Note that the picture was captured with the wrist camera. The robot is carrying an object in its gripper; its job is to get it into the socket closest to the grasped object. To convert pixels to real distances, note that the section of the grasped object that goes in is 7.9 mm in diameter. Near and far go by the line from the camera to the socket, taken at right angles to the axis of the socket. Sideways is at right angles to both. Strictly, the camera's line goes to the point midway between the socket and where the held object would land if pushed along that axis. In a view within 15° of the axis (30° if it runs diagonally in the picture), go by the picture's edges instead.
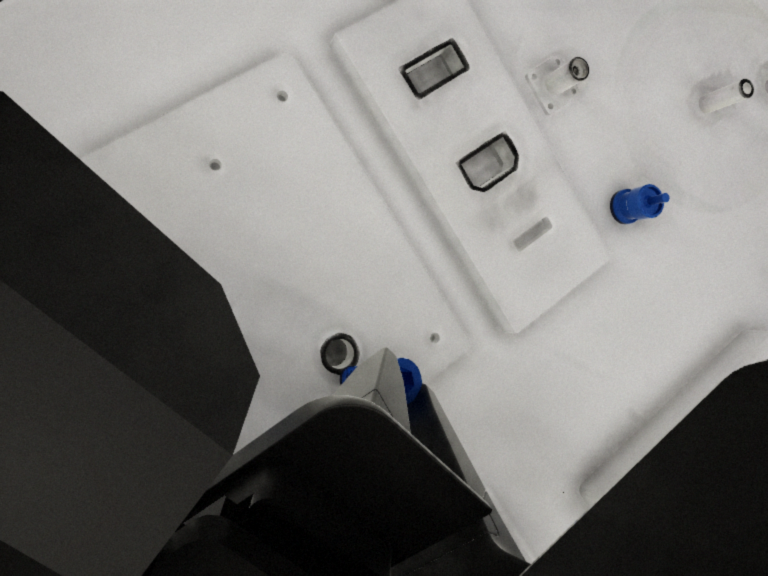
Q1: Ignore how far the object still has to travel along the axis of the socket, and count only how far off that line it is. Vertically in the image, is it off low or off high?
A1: Low
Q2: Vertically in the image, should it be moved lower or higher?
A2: Higher
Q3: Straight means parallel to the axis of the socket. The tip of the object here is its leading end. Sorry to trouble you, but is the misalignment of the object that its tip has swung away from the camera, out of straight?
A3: No
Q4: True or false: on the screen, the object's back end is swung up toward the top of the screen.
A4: True
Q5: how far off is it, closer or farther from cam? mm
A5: farther, 5 mm
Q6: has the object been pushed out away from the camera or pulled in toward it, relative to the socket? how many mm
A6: pushed out away from the camera, 5 mm
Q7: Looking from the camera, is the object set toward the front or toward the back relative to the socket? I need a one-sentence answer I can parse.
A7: It is set toward the back.
